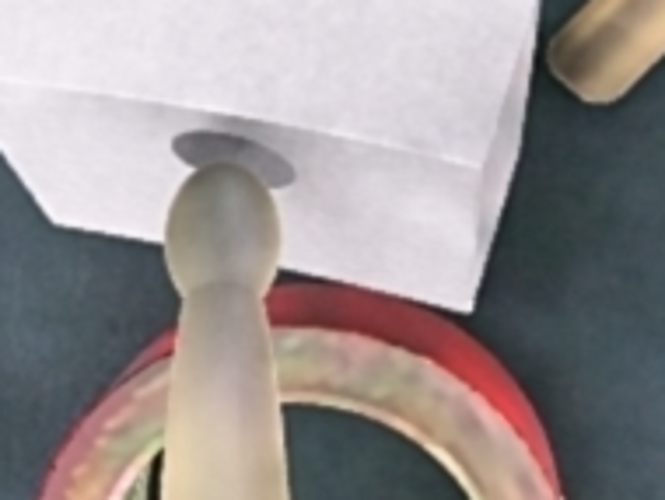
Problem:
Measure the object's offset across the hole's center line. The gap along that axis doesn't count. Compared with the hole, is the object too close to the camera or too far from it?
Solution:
Too close
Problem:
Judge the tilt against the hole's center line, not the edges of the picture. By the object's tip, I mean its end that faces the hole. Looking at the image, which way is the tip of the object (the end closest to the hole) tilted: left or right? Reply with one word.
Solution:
left
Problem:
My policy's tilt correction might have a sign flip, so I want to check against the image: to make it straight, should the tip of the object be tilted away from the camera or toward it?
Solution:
The tip should be tilted toward the camera.
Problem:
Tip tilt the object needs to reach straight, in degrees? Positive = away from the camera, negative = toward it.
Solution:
-13°
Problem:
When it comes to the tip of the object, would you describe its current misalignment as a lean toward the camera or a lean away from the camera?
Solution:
Away
